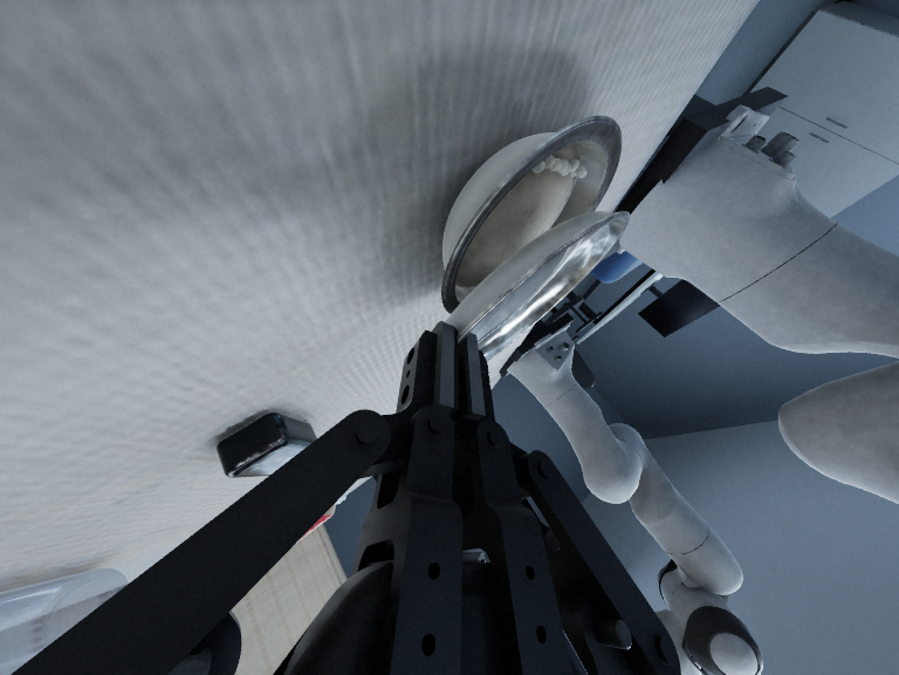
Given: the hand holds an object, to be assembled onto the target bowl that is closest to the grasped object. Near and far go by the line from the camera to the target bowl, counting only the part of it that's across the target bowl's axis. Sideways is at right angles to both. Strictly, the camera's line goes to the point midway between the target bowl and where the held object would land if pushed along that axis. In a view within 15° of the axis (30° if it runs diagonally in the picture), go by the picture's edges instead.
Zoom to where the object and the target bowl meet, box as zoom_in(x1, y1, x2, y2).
zoom_in(280, 0, 780, 500)
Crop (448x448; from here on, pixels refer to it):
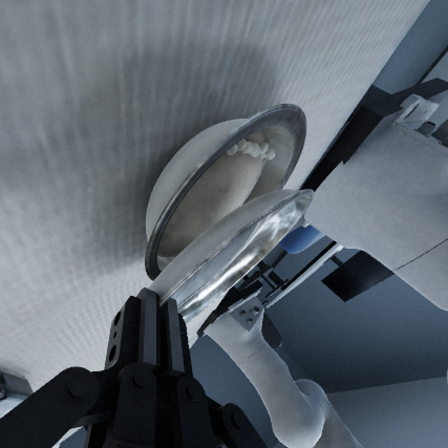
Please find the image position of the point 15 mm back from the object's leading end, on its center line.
(214, 286)
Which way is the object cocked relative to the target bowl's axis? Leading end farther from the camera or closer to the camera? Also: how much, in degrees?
Closer, 5 deg
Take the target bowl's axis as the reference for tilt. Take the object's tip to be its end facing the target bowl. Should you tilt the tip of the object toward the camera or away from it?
away
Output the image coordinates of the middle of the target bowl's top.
(224, 218)
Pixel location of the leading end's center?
(199, 269)
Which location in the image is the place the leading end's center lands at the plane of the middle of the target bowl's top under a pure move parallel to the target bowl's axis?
(179, 247)
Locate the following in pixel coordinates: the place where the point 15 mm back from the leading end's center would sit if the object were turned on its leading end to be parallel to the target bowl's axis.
(214, 285)
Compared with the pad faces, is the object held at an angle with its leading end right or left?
Left
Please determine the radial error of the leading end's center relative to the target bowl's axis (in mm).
40.5 mm
